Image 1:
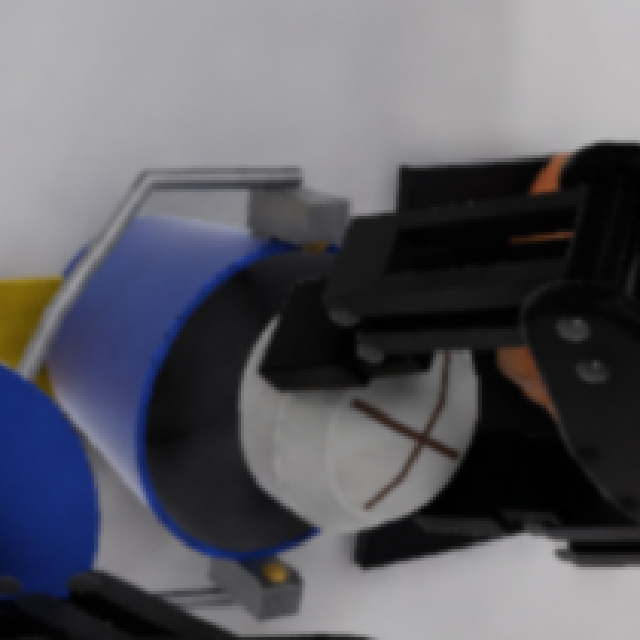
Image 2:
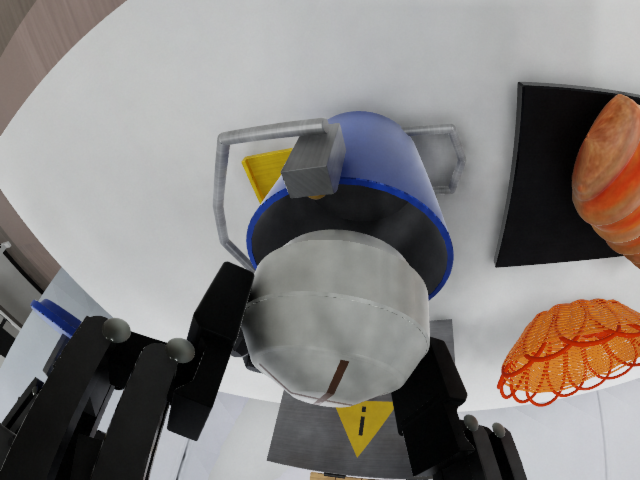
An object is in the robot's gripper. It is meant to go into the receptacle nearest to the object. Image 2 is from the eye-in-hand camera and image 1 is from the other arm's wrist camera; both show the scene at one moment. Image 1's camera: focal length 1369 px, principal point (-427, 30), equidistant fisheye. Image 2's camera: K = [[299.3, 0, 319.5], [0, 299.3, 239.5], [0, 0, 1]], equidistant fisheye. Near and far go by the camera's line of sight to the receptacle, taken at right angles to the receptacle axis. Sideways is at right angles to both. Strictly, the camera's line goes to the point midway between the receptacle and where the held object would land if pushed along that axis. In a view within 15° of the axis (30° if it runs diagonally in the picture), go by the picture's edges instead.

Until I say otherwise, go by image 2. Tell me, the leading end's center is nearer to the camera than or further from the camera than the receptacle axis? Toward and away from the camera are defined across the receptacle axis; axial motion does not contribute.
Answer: nearer
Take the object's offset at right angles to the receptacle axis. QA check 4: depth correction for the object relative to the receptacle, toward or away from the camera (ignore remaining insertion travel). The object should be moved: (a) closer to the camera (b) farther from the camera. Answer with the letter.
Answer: b
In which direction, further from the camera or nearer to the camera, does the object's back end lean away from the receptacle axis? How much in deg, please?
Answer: further, 1°
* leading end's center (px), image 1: (318, 380)
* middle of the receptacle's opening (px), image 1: (282, 405)
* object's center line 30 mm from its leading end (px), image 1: (409, 431)
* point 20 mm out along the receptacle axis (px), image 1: (337, 436)
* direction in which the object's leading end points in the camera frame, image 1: [-0.06, -0.07, 1.00]
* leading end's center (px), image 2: (343, 276)
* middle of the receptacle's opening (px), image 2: (347, 267)
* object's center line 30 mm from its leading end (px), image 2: (325, 382)
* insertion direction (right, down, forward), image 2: [0.17, -0.70, 0.69]
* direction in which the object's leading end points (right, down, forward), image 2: [0.17, -0.72, 0.67]
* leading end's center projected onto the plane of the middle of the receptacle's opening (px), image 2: (347, 250)
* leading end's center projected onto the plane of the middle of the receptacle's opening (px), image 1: (292, 367)
